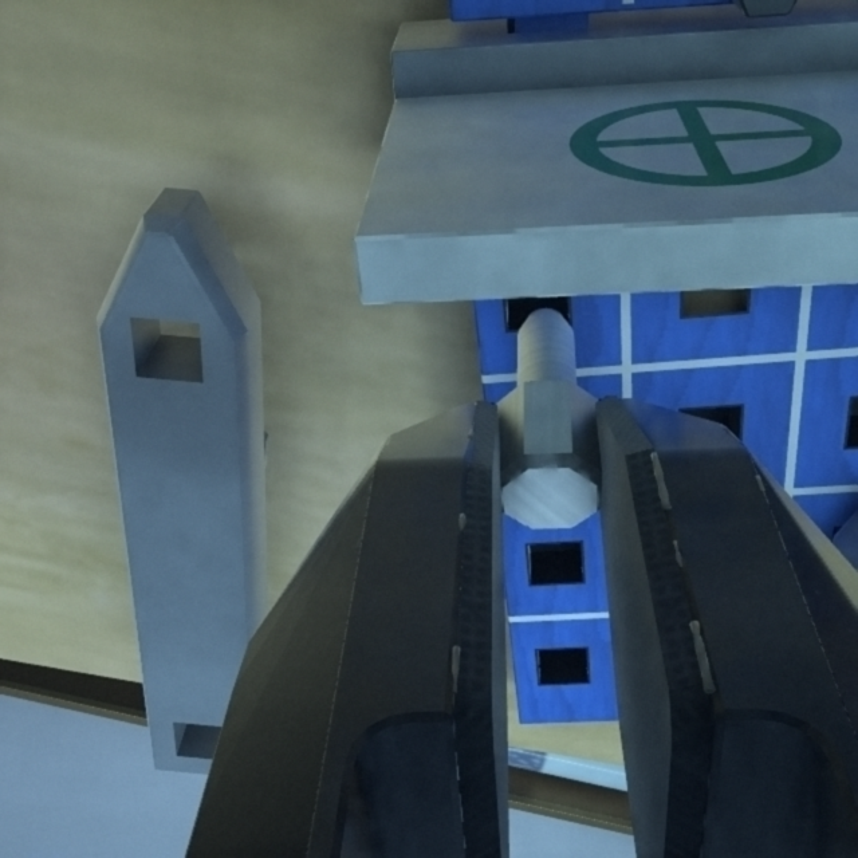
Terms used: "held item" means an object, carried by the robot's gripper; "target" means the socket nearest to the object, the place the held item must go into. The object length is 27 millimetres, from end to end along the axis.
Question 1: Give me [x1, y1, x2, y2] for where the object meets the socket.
[280, 140, 660, 520]
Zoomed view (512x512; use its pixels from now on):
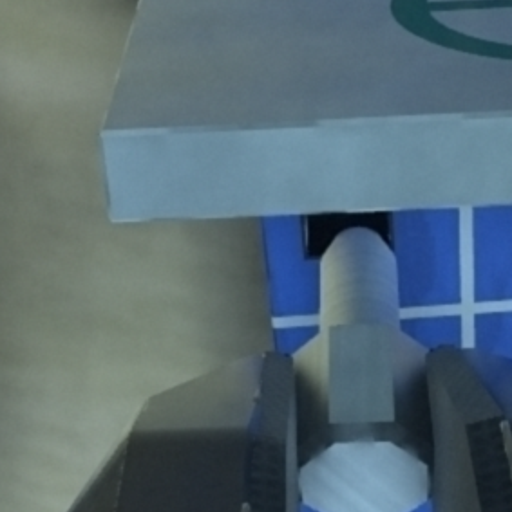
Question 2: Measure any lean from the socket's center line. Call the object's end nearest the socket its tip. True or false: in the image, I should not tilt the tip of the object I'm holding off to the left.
False
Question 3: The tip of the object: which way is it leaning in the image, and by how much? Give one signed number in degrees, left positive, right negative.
-2°
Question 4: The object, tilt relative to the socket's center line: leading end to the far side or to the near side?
Near side
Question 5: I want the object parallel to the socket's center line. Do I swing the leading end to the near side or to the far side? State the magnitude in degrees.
12° to the far side
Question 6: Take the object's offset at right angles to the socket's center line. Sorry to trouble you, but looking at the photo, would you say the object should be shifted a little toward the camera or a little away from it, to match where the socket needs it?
away
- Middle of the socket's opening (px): (346,216)
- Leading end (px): (357,244)
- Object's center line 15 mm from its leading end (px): (360,367)
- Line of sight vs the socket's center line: 27°
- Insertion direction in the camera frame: [0.06, -0.56, 0.83]
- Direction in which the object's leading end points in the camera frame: [0.06, -0.72, 0.70]
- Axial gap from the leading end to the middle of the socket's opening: 11 mm
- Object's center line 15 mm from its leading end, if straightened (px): (364,335)
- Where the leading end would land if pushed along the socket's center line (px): (353,189)
